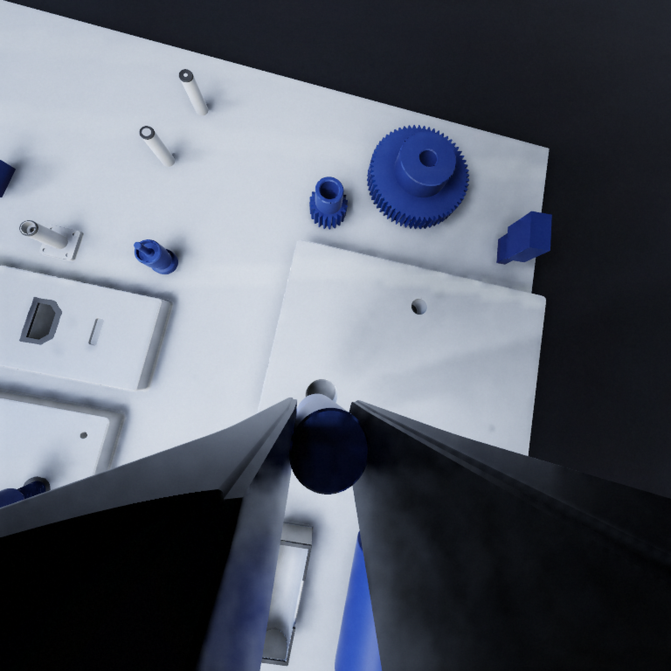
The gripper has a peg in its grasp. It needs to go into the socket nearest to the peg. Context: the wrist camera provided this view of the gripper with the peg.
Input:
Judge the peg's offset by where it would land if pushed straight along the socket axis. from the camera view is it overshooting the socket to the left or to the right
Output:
to the left
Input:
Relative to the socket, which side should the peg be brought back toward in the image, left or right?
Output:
Right
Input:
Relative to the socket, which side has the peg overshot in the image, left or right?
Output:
Left
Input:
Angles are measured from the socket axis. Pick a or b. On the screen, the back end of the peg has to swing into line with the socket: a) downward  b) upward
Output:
a
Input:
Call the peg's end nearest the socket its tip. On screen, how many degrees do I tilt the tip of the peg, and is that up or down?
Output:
5.3°, up
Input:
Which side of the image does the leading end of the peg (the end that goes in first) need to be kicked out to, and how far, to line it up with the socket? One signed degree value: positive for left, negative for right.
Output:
-3.4°
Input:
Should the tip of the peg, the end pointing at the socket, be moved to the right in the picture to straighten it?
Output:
Yes
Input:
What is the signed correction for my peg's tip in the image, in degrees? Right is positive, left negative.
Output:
3.4°
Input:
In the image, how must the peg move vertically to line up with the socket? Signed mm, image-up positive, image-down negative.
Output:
+3 mm
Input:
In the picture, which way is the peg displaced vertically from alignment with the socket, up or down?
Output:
Down
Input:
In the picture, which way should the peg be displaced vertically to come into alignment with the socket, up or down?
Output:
Up
